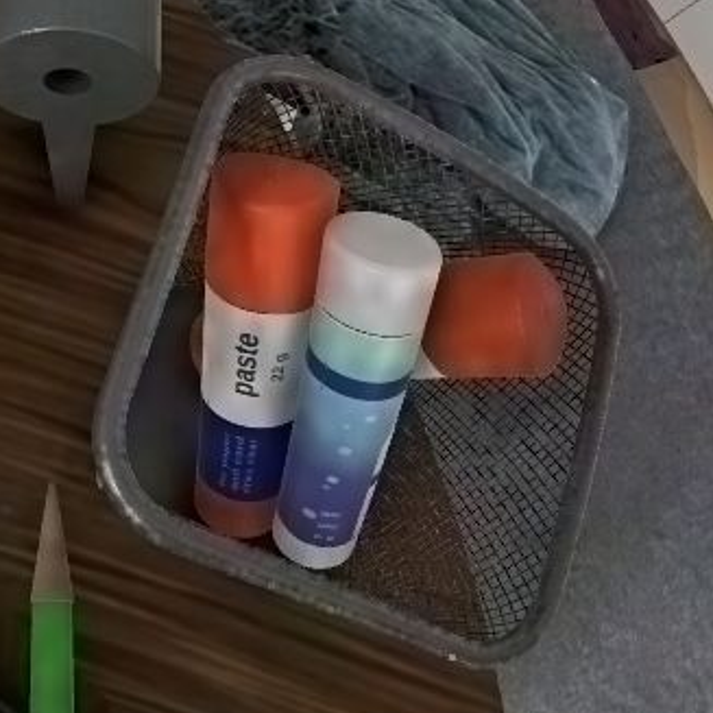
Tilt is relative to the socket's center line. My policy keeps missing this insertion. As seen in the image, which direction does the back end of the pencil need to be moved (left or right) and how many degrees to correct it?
Left, 4 degrees
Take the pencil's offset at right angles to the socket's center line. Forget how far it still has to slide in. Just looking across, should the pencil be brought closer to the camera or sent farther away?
closer
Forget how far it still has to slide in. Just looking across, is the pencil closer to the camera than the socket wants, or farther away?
farther away
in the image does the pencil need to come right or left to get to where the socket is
left
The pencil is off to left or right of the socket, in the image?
Right
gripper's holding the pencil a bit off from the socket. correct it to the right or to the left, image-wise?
to the left
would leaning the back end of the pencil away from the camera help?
yes
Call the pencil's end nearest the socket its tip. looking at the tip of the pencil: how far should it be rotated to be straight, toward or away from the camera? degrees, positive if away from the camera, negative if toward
-7°
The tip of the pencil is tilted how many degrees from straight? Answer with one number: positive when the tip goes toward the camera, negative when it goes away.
-7°
